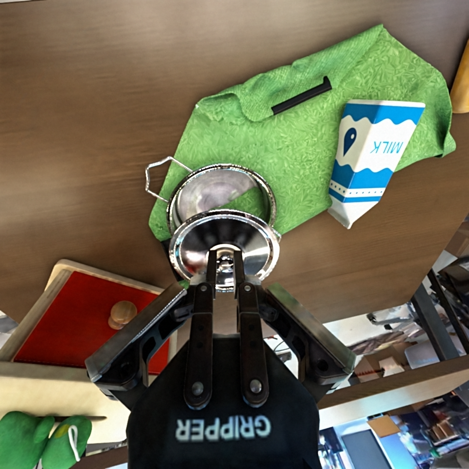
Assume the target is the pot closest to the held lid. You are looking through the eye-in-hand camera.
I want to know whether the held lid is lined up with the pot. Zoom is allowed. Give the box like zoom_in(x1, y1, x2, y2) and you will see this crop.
zoom_in(110, 70, 330, 290)
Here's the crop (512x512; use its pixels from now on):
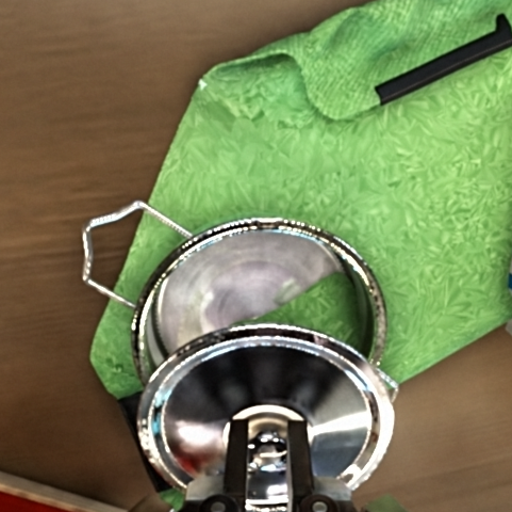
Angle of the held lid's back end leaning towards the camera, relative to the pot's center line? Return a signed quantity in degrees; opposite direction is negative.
-1
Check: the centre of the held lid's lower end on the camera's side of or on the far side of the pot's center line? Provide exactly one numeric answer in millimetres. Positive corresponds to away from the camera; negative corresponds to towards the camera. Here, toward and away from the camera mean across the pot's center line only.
29.4
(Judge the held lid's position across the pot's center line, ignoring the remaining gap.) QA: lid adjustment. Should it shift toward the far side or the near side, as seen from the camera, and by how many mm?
Near side, 29.4 mm
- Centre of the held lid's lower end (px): (267, 431)
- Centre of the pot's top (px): (265, 349)
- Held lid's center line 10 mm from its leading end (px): (267, 449)
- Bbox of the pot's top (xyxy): [129, 217, 389, 444]
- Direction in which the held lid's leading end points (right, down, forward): [-0.04, -0.60, 0.80]
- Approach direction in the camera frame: [-0.17, -0.56, 0.81]
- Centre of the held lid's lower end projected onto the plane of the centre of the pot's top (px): (263, 411)
